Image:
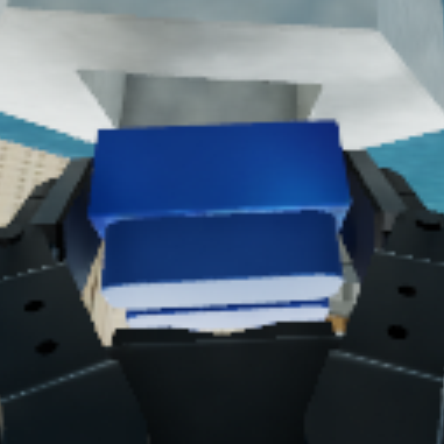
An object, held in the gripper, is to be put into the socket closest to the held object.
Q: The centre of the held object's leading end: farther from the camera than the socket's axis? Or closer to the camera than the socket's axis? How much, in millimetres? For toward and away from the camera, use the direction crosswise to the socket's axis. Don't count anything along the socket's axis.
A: Unclear from this view: probably between 3.0 mm closer and 13.0 mm farther. I'd look again from closer, or from another side.

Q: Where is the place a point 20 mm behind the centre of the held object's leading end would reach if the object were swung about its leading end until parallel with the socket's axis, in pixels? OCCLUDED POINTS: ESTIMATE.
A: x=215, y=243

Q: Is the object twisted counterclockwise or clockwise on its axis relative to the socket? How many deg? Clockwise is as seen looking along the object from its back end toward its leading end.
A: 0.9° counterclockwise

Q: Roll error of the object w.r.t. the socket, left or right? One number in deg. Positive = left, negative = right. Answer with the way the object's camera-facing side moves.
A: +0.9

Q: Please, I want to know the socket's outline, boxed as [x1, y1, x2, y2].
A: [73, 68, 324, 143]

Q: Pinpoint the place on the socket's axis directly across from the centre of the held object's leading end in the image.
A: x=199, y=168

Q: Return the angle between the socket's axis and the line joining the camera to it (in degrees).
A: 74.2

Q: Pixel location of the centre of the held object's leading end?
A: x=220, y=170

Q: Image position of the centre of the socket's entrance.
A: x=203, y=112

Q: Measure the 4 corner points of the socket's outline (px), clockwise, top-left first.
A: x=73, y=68, x=324, y=83, x=297, y=143, x=117, y=132

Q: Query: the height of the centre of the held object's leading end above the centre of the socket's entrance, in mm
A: 16.9

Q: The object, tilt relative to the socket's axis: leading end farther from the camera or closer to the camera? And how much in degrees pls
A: 12.1° farther

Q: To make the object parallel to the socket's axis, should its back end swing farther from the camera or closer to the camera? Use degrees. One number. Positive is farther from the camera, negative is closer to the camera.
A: +12.1

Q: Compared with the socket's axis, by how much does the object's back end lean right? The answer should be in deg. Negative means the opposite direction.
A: +5.1

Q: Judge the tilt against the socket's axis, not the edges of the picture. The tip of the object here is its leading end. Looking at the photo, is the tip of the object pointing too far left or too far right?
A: It's pointing too far left.
